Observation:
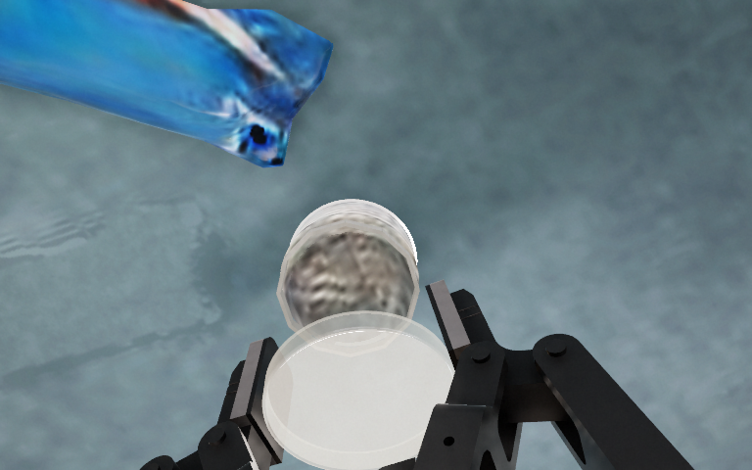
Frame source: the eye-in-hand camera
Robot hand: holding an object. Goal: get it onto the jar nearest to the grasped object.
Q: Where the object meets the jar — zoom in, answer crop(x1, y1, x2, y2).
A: crop(120, 10, 570, 460)
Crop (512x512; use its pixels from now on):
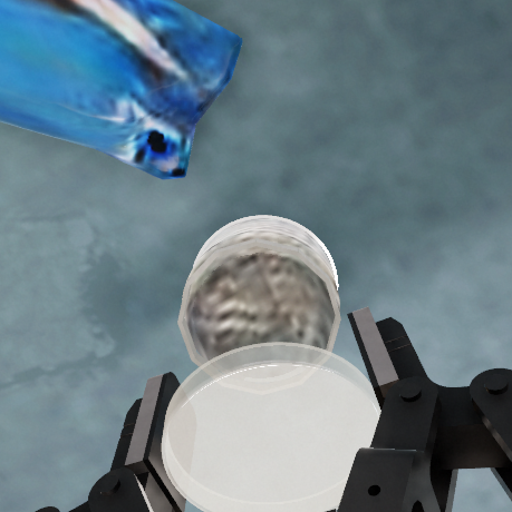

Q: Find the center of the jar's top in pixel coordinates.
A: [259, 320]

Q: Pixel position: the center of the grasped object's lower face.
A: [274, 430]

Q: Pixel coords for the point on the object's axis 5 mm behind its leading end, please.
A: [275, 443]

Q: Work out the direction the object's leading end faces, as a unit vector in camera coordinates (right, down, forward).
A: [-0.08, -0.48, 0.88]

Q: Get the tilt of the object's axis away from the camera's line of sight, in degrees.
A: 44

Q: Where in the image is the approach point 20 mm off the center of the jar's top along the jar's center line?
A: [255, 345]

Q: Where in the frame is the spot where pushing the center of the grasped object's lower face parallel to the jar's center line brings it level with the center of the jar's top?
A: [277, 370]

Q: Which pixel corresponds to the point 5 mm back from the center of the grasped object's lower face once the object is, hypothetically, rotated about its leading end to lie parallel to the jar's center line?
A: [273, 440]

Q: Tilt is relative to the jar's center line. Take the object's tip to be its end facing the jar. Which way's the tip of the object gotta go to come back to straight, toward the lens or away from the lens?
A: Away

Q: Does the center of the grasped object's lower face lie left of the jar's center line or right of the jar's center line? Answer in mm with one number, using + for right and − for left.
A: 7.7

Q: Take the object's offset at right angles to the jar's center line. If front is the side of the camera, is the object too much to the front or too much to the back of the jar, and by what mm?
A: Too much to the back, 16.8 mm.

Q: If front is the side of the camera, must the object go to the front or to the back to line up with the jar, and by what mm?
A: To the front, 16.8 mm.
